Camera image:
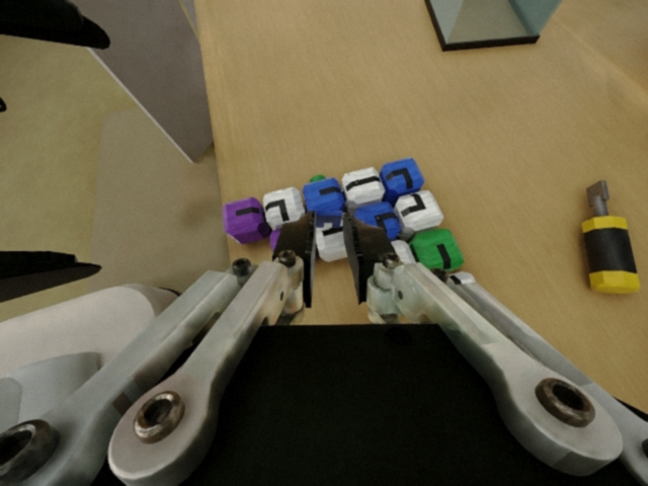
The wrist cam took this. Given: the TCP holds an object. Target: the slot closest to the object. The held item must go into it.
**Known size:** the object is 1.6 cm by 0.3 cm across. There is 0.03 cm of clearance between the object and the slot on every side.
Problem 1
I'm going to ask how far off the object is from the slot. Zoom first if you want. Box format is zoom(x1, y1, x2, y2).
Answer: zoom(300, 160, 410, 270)
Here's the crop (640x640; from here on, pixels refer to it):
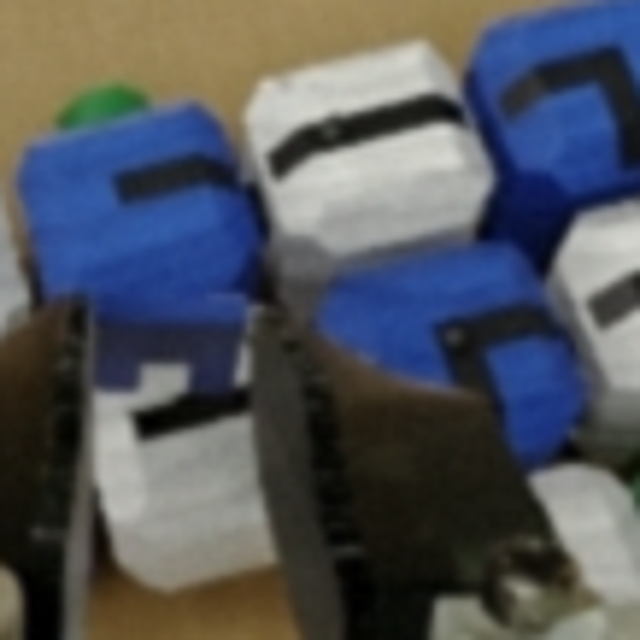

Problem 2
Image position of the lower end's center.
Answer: x=163, y=389

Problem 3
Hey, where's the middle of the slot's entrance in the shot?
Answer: x=202, y=407

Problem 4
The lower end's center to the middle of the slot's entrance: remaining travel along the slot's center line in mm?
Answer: 5.1 mm

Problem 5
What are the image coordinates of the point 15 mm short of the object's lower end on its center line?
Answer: x=167, y=337

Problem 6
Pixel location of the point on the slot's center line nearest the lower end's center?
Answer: x=202, y=390

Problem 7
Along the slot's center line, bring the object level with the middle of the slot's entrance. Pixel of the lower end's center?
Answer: x=164, y=406

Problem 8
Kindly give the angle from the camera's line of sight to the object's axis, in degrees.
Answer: 21.4 deg

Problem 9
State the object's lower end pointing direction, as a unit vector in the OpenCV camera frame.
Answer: [-0.01, 0.30, 0.95]

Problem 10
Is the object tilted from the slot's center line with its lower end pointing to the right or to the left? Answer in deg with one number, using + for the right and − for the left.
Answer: -3.6

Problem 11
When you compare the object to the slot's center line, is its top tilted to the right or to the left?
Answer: Right

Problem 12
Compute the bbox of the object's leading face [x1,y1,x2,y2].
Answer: [98, 380, 228, 397]

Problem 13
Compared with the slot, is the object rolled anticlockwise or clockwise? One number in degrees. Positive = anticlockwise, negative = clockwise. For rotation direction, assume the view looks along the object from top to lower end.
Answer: -14.1

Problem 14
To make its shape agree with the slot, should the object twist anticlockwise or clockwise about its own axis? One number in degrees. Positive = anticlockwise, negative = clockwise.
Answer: 14.1

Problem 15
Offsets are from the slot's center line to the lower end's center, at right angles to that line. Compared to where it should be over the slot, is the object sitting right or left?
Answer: left

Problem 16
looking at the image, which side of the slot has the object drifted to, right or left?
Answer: left

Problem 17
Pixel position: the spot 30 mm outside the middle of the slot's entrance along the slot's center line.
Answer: x=200, y=287

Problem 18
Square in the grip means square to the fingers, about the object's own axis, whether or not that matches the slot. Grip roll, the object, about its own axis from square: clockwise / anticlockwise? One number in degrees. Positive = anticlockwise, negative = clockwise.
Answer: -0.2
